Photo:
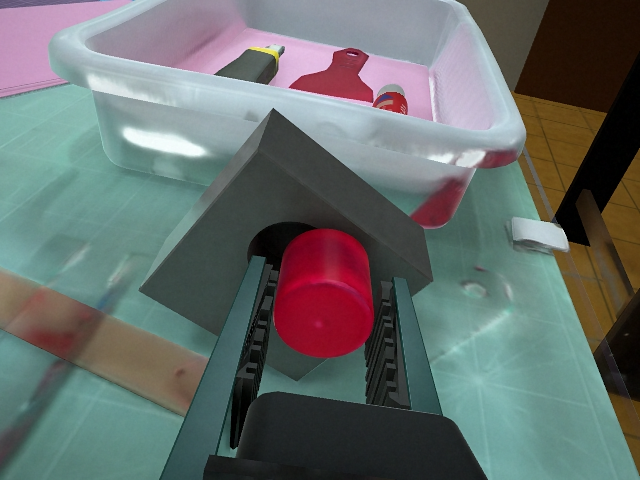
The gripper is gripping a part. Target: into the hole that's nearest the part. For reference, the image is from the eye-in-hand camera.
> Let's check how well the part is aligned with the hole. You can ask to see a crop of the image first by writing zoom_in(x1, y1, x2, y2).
zoom_in(160, 180, 400, 420)
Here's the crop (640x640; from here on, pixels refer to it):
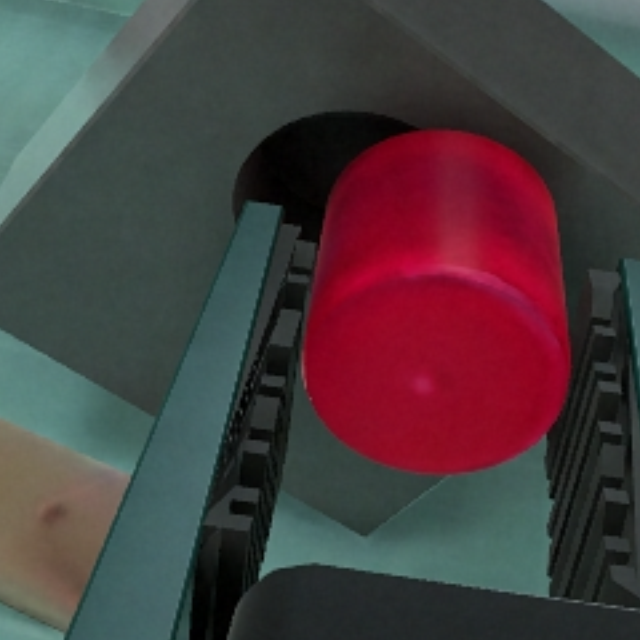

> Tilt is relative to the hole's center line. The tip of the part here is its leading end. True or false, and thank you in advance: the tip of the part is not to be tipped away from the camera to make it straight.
True

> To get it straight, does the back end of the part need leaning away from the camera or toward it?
Away from the camera

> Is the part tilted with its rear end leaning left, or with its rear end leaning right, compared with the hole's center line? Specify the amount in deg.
0.3° right

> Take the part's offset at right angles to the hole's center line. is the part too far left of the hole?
no

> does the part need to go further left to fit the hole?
yes
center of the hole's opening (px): (353, 211)
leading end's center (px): (440, 226)
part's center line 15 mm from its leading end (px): (434, 302)
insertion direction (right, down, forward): [0.06, -0.59, 0.81]
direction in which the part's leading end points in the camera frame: [0.05, -0.54, 0.84]
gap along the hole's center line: 1.8 mm
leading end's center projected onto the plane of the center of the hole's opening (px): (441, 217)
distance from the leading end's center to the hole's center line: 11.0 mm
